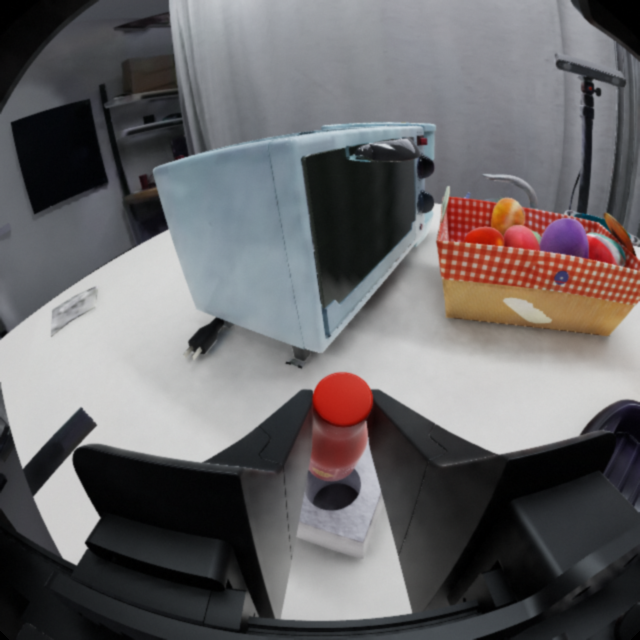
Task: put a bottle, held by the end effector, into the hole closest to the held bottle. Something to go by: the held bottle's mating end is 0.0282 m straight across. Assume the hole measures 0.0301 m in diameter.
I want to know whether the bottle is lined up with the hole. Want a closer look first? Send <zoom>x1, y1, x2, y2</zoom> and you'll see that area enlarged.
<zoom>120, 280, 440, 600</zoom>
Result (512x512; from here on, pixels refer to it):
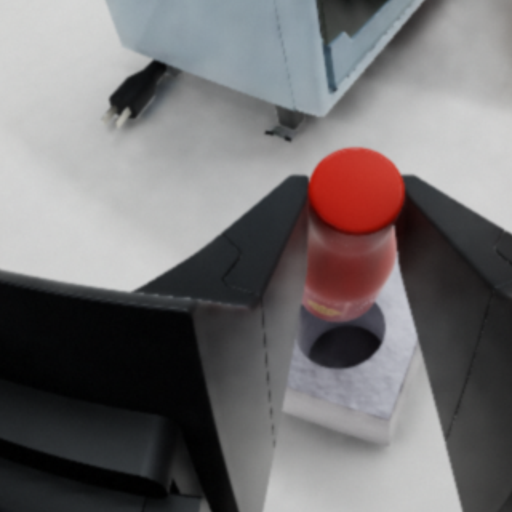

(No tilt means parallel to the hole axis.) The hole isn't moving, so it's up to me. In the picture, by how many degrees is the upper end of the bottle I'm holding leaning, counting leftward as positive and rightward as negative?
-5°

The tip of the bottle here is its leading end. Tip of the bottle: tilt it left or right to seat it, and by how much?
Right by 5°

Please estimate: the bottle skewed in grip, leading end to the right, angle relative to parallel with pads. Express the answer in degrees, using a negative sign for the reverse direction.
0

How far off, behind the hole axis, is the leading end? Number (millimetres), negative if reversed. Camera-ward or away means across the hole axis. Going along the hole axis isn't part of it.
14.5

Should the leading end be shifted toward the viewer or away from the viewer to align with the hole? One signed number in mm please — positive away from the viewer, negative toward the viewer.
-14.5

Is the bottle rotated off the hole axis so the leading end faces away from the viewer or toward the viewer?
away
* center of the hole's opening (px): (339, 327)
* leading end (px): (337, 284)
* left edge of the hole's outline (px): (294, 335)
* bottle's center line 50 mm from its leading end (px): (347, 240)
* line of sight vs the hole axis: 24°
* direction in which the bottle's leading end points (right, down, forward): [-0.01, 0.62, 0.78]
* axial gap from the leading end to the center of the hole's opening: 4.6 mm
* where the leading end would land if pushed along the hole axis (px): (338, 290)
